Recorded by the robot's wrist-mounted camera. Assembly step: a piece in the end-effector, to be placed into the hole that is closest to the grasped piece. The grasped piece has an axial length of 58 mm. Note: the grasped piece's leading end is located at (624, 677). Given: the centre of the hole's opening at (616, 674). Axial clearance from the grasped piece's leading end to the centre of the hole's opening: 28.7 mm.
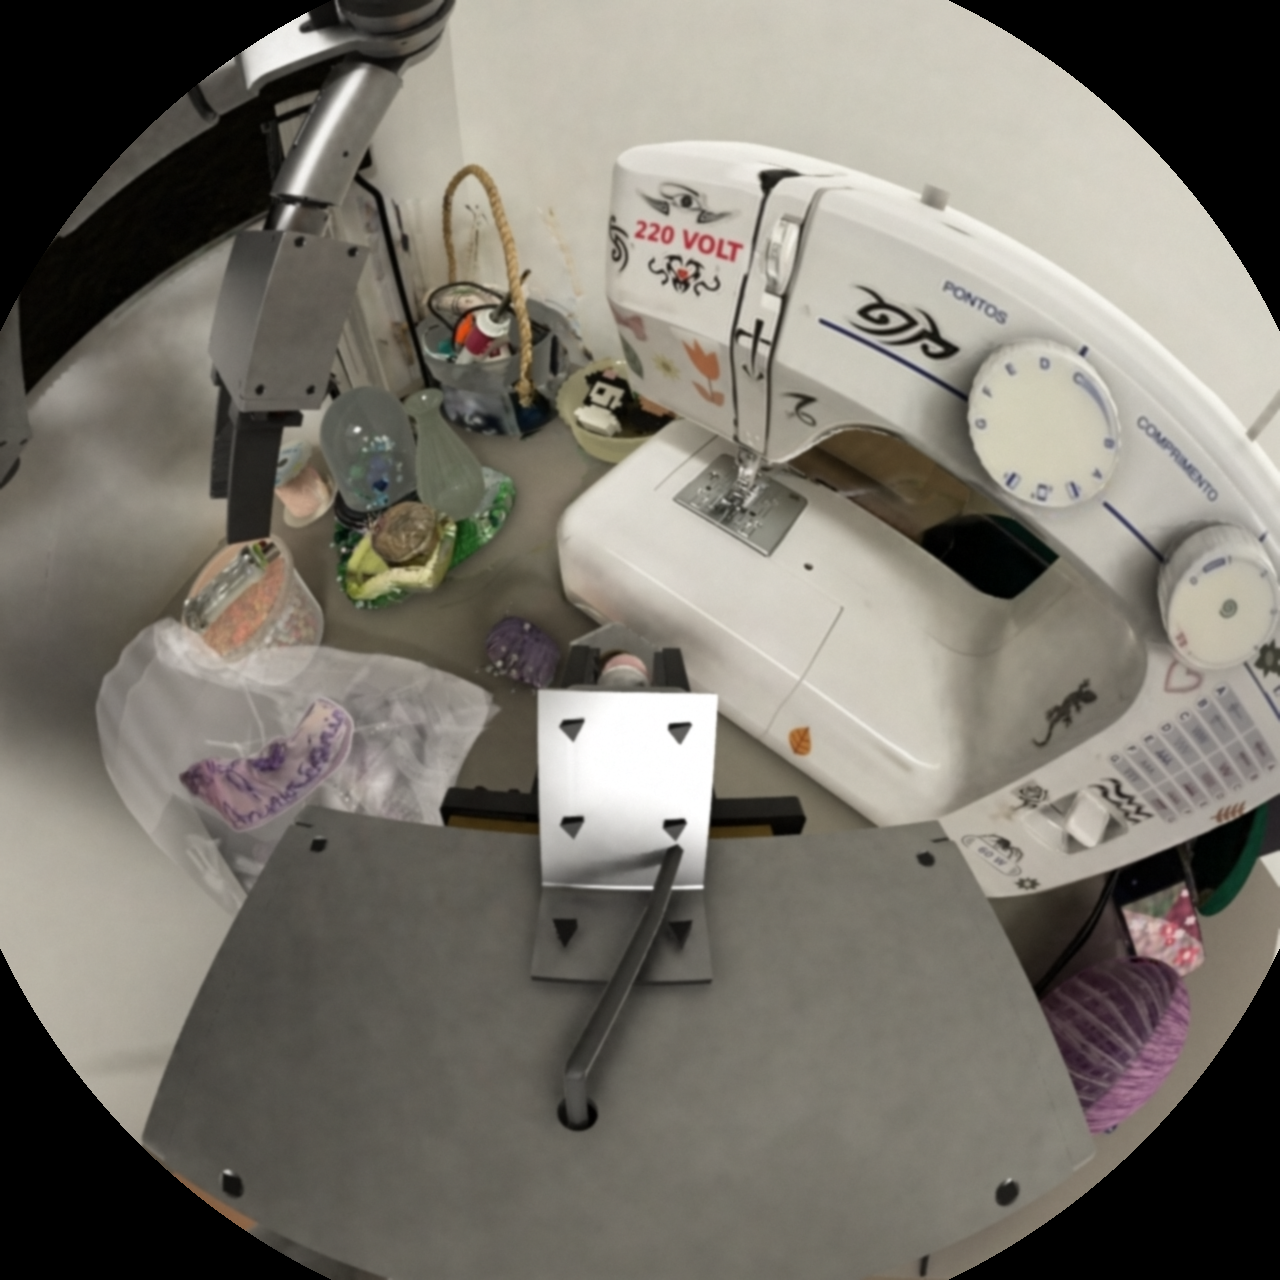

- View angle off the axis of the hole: 9.3°
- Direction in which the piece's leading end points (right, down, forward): [-0.03, -0.04, 1.00]
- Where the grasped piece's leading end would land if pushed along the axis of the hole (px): (616, 671)

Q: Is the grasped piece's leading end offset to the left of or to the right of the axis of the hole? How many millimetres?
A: 0.1 mm right

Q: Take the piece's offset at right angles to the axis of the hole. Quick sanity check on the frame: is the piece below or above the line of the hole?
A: Above

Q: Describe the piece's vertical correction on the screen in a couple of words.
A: Move it down
